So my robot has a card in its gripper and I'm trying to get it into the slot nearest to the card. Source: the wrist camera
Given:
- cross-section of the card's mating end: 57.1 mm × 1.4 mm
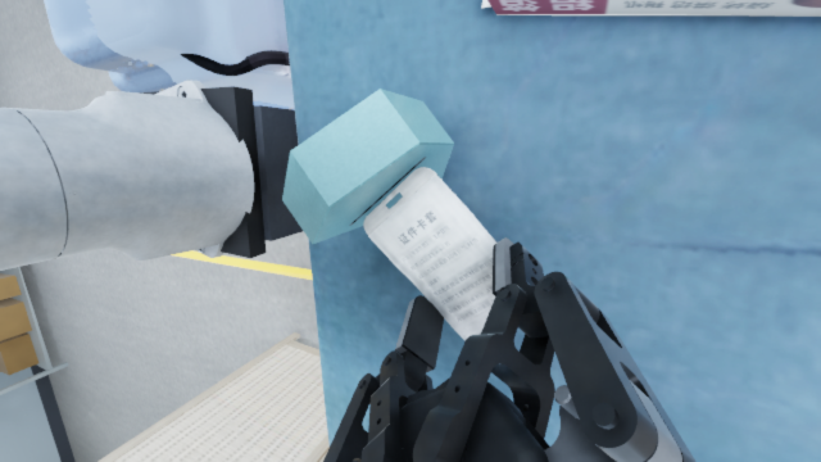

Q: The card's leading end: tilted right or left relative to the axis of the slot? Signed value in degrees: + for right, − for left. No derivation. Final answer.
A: -7

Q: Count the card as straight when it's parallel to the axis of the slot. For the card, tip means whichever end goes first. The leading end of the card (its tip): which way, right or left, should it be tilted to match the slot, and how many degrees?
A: Right, 7°

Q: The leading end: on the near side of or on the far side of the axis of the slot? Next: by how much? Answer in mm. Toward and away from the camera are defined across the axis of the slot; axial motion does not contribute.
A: Hard to tell from this view: probably between 18 mm to the near side and 4 mm to the near side. A closer look or another angle would help.

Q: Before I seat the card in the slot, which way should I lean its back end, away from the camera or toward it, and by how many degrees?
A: Toward the camera, by 8 degrees.

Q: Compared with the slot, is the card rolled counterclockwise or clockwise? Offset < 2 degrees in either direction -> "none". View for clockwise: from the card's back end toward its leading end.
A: counterclockwise

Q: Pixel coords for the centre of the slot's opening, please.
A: (384, 194)

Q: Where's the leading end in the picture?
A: (388, 195)

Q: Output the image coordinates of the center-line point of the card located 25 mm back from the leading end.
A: (419, 229)

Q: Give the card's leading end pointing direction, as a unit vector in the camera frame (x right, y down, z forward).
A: [-0.67, -0.74, -0.06]

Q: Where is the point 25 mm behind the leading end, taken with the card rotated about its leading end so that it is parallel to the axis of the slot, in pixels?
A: (415, 232)

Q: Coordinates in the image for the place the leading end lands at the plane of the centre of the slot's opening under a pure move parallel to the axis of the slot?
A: (384, 189)

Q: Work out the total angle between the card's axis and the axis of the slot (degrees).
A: 11
